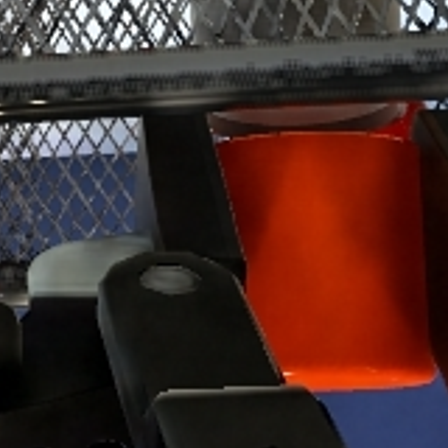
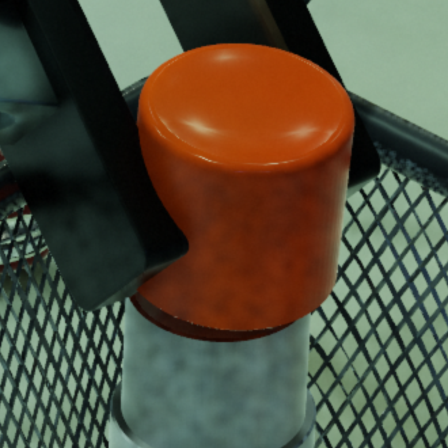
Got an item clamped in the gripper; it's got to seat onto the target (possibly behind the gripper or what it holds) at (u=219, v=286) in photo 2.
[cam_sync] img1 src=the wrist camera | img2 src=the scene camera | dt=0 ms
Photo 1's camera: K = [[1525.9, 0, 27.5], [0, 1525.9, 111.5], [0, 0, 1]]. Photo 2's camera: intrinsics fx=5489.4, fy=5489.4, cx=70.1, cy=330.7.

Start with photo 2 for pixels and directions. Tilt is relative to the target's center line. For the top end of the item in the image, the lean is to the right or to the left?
right

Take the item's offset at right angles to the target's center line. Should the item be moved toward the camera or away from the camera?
away from the camera

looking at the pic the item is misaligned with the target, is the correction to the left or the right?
to the left

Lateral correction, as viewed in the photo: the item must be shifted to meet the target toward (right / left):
Left

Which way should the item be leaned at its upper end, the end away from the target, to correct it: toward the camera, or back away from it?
Back away from it

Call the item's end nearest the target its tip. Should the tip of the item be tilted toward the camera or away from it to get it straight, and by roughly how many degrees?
Toward the camera, 3°

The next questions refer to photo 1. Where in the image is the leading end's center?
(299, 157)

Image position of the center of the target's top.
(298, 115)

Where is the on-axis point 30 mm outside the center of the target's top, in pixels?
(312, 385)

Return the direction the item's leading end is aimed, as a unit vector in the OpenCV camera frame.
[0.00, -0.97, 0.23]

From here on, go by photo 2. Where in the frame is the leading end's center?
(229, 264)

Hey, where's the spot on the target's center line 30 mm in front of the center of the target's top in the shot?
(228, 88)

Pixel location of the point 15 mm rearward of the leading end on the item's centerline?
(240, 169)

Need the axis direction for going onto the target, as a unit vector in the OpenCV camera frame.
[-0.02, 0.81, 0.59]

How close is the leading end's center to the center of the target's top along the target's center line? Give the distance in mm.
4 mm

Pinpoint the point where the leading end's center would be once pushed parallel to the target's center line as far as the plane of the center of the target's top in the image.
(228, 292)

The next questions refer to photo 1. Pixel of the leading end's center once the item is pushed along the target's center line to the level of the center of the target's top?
(297, 120)

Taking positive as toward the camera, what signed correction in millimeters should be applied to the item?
+2 mm

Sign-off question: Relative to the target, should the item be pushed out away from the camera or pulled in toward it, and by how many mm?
In toward the camera, 2 mm
